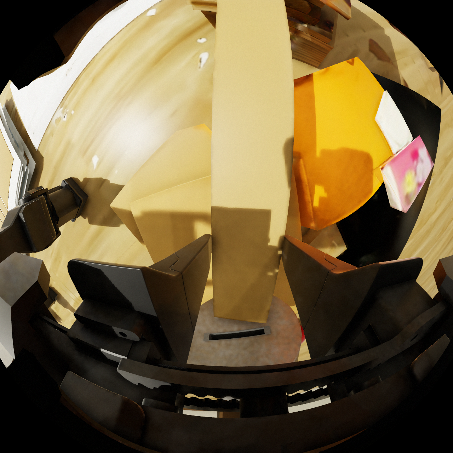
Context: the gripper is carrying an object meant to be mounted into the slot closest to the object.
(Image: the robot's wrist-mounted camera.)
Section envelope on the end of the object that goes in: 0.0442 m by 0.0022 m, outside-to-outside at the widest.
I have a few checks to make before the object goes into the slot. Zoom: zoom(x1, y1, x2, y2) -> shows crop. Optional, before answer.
zoom(70, 120, 330, 380)
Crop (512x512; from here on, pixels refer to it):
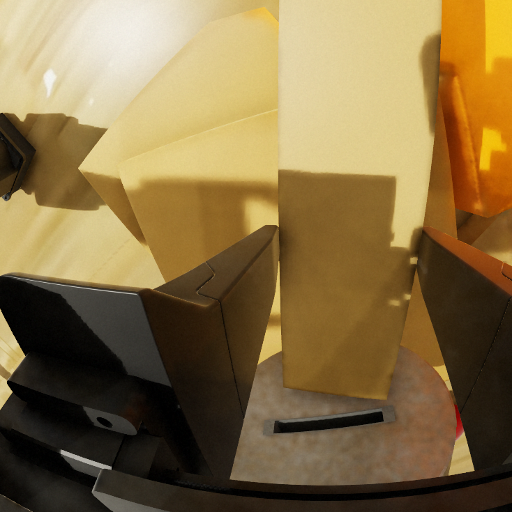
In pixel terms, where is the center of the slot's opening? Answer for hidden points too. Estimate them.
(327, 422)
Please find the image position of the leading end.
(334, 393)
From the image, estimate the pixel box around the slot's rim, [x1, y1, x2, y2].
[273, 408, 383, 433]
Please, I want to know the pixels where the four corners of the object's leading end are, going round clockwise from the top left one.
(284, 383), (386, 398), (385, 401), (283, 387)
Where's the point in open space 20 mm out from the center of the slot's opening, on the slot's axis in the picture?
(317, 399)
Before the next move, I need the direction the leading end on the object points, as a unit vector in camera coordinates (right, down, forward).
[-0.02, 0.92, 0.38]
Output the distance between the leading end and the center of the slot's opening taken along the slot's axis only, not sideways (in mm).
14 mm
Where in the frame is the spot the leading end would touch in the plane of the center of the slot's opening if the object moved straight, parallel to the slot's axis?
(340, 410)
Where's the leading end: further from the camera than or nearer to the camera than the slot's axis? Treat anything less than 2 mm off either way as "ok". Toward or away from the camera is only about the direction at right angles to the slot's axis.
Further
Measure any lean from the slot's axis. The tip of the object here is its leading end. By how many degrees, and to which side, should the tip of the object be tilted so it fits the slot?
15° to the right
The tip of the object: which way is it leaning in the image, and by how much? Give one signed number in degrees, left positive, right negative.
15°
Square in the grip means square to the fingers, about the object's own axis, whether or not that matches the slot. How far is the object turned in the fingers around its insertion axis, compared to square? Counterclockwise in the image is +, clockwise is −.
-10°
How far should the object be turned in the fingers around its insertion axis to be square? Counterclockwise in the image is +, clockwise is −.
10°
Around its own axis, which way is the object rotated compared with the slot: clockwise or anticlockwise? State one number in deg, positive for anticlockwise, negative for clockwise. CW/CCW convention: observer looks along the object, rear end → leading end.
-10
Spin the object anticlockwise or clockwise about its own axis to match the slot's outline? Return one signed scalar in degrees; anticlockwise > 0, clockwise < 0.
+10
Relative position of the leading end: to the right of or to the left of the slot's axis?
Right
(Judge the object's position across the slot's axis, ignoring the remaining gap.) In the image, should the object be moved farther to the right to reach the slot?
No
